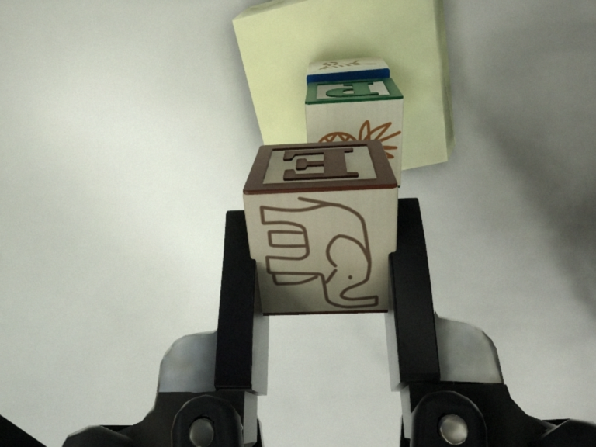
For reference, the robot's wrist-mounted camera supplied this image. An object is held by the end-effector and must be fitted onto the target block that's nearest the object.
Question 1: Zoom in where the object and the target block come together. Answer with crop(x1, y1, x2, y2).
crop(170, 20, 450, 300)
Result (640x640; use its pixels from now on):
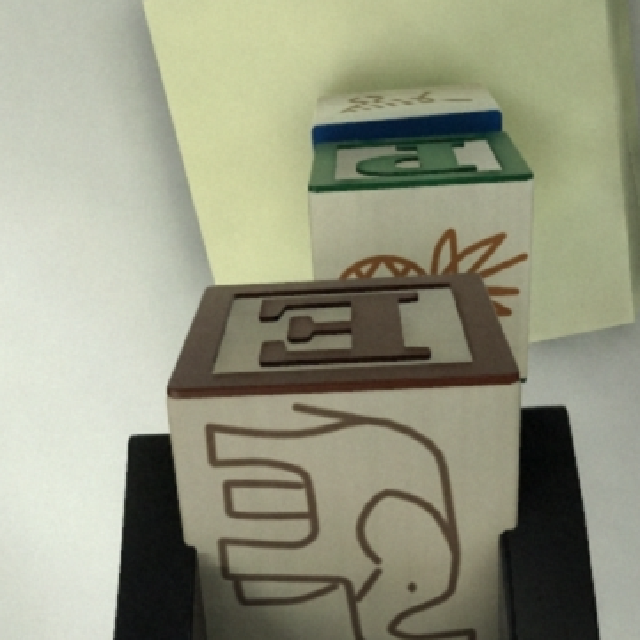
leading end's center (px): (347, 405)
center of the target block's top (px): (421, 289)
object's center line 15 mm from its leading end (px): (348, 464)
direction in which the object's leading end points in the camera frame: [0.04, -0.45, 0.89]
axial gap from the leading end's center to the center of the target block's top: 31 mm
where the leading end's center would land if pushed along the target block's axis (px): (349, 312)
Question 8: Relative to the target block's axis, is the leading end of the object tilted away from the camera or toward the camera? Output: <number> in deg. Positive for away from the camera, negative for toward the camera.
+1
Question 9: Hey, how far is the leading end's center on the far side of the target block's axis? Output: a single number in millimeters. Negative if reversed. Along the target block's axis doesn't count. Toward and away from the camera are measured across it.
+2
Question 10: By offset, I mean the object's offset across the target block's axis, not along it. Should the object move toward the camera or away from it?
toward
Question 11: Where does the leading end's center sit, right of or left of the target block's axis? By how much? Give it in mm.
10 mm left
